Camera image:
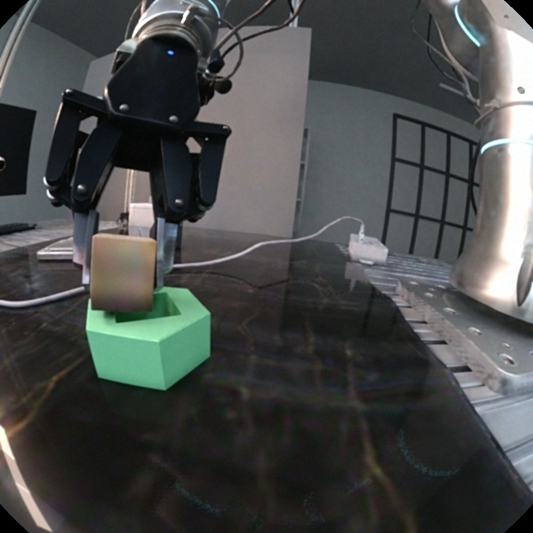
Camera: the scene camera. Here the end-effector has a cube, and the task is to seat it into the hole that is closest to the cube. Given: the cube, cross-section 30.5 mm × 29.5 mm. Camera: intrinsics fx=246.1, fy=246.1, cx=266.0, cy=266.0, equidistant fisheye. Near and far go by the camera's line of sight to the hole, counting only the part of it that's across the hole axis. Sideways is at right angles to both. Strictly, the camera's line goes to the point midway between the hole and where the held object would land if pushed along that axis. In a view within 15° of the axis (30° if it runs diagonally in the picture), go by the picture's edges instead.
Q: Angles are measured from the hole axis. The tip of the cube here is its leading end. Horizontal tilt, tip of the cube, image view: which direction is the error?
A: Left
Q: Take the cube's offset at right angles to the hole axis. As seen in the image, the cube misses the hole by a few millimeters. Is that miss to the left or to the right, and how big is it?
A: To the left, 12 mm
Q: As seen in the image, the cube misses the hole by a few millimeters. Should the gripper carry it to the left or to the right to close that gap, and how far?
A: To the right, 12 mm
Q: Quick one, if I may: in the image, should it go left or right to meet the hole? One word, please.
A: right
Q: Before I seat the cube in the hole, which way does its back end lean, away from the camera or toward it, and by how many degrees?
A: Away from the camera, by 6 degrees.
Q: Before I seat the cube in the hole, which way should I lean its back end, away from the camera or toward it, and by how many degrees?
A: Toward the camera, by 6 degrees.
